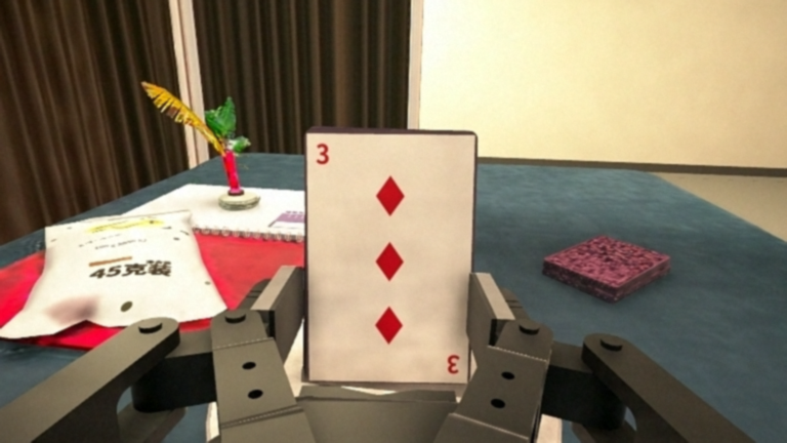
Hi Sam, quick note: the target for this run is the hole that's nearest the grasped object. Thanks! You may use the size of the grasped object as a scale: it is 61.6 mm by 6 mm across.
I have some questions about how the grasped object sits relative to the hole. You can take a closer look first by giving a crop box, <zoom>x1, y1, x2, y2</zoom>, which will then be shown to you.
<zoom>200, 53, 590, 443</zoom>
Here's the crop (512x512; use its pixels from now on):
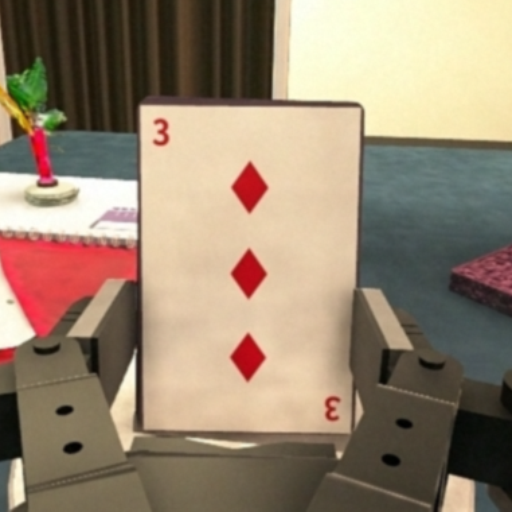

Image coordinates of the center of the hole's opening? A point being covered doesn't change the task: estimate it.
(243, 430)

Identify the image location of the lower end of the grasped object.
(244, 429)

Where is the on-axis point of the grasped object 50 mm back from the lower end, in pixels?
(248, 253)

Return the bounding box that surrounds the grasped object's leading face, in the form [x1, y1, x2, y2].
[141, 422, 350, 437]

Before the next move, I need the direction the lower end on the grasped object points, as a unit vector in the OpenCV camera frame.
[-0.02, 0.99, 0.11]

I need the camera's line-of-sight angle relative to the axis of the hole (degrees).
50.3°

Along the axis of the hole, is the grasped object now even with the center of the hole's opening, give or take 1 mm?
yes

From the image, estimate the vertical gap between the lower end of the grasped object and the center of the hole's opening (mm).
0.5 mm

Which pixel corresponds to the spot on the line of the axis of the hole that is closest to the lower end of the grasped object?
(243, 428)

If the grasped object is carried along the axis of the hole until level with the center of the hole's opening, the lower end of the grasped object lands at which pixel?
(244, 431)

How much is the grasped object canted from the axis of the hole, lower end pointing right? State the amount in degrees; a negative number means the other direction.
-0.5

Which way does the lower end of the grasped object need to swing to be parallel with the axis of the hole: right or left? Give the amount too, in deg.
right, 0.5°

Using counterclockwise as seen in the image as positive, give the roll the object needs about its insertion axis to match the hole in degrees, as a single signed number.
-5.5

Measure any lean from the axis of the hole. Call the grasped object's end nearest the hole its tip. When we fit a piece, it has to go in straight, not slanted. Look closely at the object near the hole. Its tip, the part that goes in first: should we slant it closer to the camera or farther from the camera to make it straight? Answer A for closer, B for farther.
B

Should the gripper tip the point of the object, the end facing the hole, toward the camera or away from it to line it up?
Away from it

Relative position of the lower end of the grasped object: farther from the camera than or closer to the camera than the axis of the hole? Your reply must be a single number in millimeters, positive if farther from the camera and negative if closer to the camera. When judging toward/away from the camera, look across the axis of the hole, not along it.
-0.3

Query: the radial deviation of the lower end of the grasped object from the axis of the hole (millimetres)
0.3 mm
